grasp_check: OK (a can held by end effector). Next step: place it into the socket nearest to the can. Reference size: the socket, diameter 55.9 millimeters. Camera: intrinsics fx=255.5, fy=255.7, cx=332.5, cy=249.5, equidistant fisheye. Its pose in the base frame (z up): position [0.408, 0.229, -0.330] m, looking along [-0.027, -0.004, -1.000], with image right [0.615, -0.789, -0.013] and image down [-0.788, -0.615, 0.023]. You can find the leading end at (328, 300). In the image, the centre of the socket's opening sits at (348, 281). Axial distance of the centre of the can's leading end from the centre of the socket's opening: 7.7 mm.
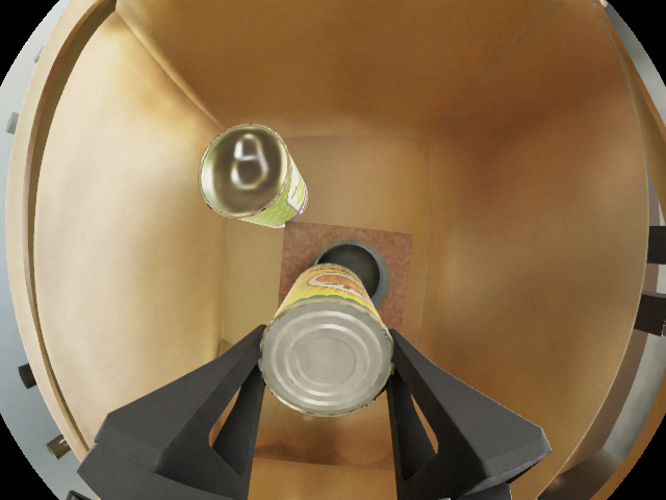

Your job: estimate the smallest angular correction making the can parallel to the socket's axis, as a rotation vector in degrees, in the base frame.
[-3, 3, 0]

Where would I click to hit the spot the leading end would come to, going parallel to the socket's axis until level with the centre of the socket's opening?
(328, 298)

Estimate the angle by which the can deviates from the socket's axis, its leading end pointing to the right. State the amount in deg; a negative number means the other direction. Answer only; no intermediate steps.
-1

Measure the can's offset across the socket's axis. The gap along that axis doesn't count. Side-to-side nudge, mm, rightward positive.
15 mm

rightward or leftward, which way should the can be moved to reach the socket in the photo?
rightward

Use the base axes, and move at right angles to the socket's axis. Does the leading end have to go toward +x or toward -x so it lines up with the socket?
+x

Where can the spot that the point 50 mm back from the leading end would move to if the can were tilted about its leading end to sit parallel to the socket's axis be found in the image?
(325, 321)

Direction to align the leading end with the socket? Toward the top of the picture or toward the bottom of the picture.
Up

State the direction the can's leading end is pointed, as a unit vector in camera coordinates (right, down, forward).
[-0.01, -0.10, 1.00]

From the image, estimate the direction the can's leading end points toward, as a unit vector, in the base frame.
[0.04, 0.06, -1.00]

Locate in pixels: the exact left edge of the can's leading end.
(290, 300)

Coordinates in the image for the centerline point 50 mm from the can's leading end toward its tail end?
(327, 327)

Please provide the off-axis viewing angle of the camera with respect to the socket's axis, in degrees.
9°

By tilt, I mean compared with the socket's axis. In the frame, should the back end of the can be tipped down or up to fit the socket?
up

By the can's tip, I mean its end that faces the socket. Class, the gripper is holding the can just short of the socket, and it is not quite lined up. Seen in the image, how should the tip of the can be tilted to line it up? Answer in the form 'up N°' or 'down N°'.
down 4°
